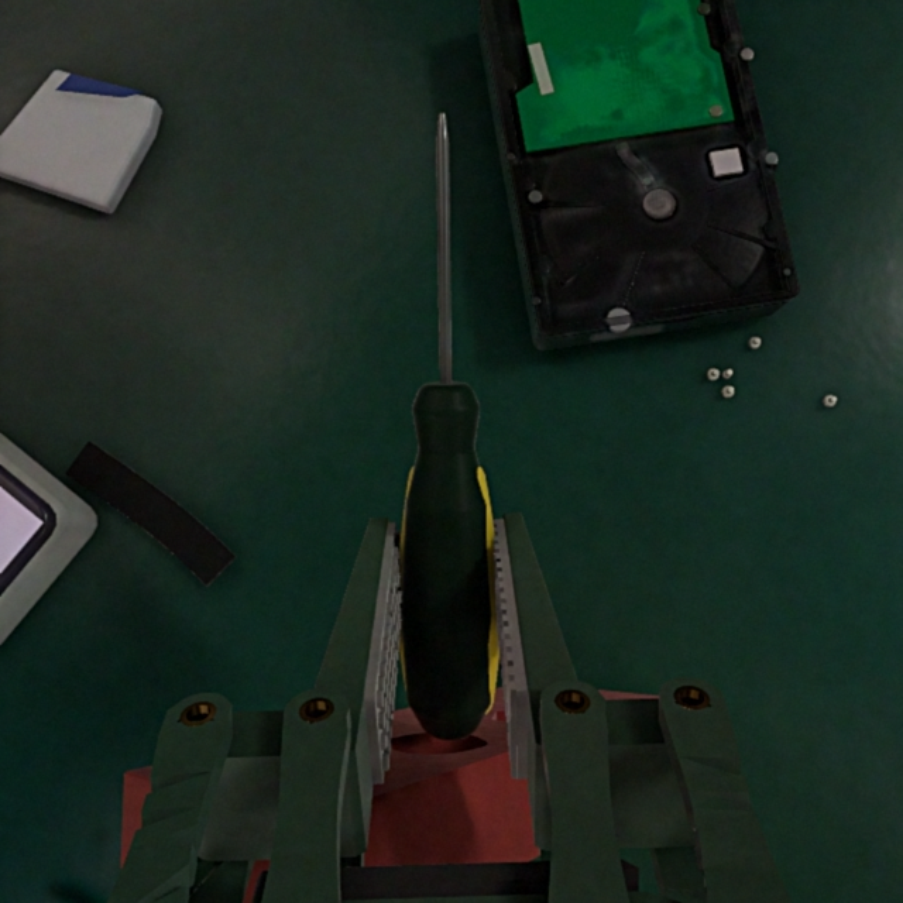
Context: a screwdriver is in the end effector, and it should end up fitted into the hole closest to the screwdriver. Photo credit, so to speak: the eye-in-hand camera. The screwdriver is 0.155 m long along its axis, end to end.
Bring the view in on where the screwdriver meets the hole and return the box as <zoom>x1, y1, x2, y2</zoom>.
<zoom>240, 370, 670, 800</zoom>
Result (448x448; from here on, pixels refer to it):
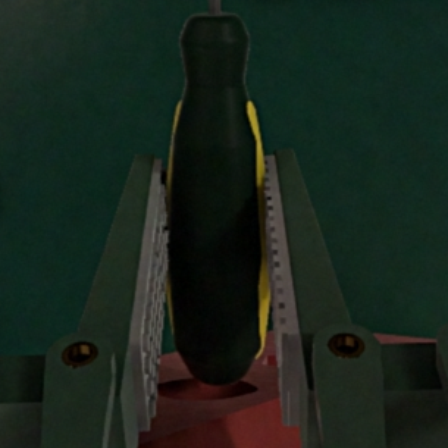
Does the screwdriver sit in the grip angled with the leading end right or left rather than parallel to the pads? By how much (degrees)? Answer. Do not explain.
left, 2°
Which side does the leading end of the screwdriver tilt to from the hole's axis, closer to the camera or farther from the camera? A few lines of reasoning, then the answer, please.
If it were straight, the screwdriver would be seen about 78° from end-on
It's seen about 60° from end-on
Its rear end leans 78 - 60 = 18° closer to the camera, so its leading end points farther from the camera
Answer: farther
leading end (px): [219, 376]
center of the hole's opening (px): [203, 388]
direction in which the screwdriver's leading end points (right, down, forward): [0.01, 0.98, 0.19]
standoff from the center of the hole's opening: 2.4 mm
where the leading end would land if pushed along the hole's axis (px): [219, 386]
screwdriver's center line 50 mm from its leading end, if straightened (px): [216, 180]
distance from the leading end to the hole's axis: 4.3 mm
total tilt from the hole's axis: 18°
